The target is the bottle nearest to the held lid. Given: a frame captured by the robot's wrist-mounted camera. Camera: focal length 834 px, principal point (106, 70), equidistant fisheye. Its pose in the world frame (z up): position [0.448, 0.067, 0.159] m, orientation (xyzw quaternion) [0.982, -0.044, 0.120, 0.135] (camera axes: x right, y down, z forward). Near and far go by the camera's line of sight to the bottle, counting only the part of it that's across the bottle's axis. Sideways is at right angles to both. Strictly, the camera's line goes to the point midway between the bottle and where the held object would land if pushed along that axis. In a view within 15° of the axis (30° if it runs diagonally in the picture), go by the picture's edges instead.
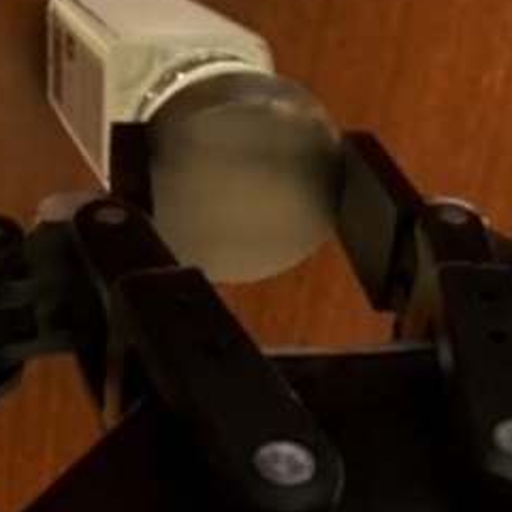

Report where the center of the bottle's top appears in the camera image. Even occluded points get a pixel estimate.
(230, 154)
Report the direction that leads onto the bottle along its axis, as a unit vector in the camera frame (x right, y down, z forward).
[-0.25, -0.26, 0.93]
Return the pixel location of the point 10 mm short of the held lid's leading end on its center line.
(242, 192)
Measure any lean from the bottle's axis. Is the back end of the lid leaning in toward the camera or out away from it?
toward
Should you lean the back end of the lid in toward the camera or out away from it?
away
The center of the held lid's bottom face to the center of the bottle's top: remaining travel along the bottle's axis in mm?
6.8 mm
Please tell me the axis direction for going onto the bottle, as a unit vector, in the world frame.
[0.00, 0.00, -1.00]
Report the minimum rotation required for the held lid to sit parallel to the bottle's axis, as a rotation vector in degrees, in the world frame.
[-5, 14, 0]
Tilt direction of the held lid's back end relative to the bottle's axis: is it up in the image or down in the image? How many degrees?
14 degrees down
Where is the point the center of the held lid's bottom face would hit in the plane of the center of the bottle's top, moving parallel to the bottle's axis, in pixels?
(222, 157)
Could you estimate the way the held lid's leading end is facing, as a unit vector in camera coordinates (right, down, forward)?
[-0.01, -0.36, 0.93]
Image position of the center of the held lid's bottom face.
(235, 168)
